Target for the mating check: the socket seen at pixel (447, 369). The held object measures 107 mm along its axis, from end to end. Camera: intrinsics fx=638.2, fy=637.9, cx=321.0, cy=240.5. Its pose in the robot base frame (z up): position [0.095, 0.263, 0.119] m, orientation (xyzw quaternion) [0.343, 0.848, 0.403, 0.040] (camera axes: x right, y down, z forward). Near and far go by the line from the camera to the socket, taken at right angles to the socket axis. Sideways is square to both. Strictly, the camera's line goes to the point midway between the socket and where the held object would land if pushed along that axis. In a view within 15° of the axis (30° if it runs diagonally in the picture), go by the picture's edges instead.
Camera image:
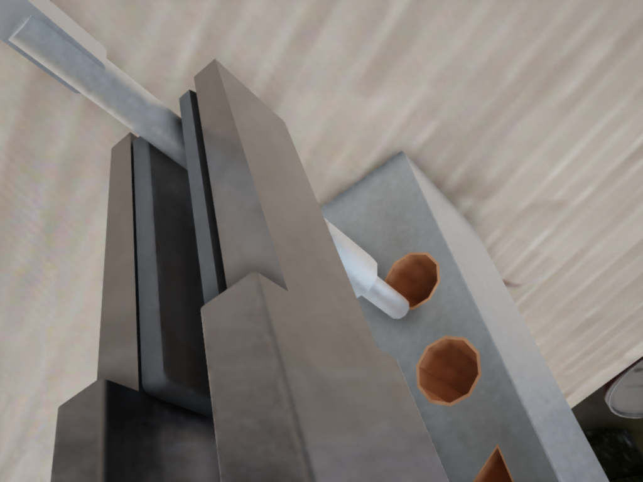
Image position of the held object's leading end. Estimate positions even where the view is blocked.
(399, 308)

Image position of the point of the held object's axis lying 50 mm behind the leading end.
(227, 176)

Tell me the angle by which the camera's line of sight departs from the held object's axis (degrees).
40 degrees

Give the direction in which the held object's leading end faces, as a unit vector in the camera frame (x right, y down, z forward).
[0.59, 0.46, 0.66]

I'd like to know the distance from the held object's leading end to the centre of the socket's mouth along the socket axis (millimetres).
6.8 mm

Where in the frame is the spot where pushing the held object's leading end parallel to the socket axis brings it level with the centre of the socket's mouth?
(415, 320)

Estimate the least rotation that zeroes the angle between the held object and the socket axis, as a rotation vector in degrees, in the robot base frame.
[-1, 0, 0]

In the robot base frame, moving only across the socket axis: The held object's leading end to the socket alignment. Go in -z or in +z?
+z

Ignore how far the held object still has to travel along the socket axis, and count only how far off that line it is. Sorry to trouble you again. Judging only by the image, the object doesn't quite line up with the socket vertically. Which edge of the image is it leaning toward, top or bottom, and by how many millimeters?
Top, 4.3 mm

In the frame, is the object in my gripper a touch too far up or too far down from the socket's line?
up

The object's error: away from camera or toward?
Away from the camera.

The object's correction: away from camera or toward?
Toward the camera.

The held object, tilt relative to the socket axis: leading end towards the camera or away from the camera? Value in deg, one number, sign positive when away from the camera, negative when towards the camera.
0

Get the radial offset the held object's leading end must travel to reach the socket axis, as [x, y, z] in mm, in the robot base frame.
[-2.4, 0.1, 13.4]
